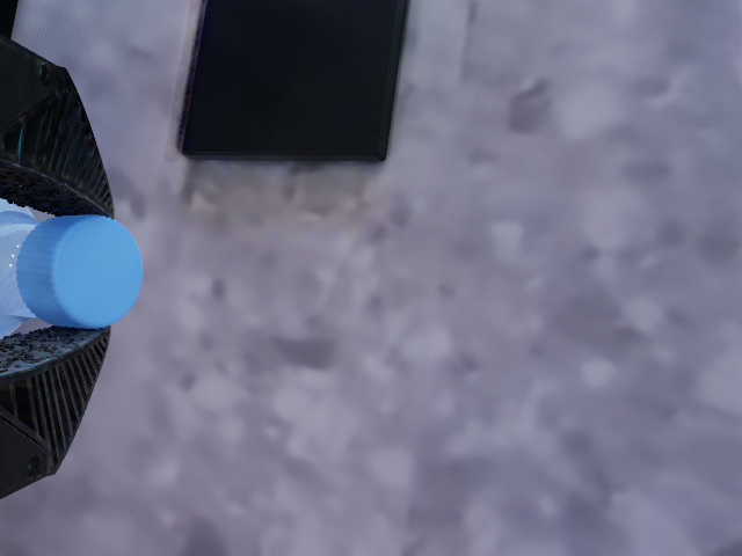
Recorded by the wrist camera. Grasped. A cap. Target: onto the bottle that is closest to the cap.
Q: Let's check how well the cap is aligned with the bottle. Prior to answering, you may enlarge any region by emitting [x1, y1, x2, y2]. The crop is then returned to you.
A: [0, 150, 200, 350]
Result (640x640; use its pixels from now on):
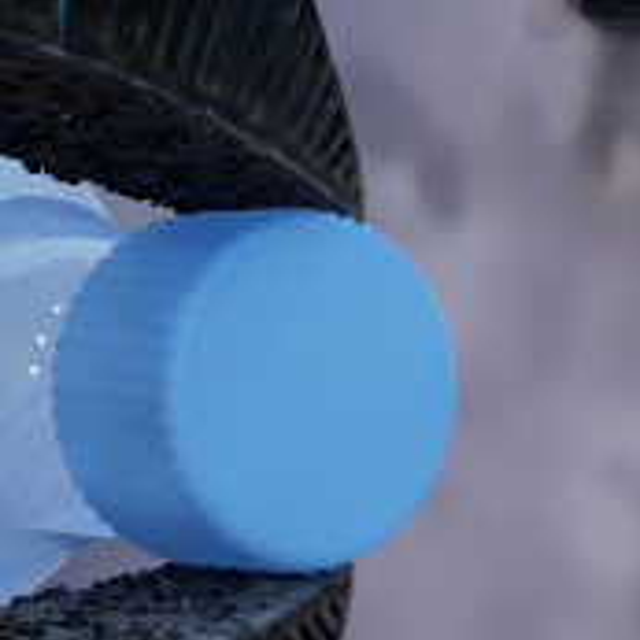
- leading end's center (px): (212, 389)
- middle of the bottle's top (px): (119, 389)
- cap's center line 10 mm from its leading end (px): (293, 390)
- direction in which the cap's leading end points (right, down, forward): [-0.88, -0.02, 0.47]
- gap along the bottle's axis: 5.0 mm
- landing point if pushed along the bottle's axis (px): (170, 385)
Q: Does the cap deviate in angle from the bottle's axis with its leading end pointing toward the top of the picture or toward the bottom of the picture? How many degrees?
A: down, 3°
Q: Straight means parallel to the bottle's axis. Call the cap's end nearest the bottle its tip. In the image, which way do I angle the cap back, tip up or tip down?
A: Tip up
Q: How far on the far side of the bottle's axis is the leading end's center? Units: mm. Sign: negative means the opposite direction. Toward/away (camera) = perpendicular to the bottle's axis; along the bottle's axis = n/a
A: 5.1
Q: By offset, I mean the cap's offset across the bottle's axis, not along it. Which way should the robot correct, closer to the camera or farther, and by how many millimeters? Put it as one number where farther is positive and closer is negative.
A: -5.1 mm
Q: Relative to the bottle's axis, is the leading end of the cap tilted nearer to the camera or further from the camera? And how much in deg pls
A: further, 3°
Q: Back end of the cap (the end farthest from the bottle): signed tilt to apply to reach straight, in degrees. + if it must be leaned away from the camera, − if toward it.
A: 3°
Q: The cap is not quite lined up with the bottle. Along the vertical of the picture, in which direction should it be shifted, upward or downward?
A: Downward
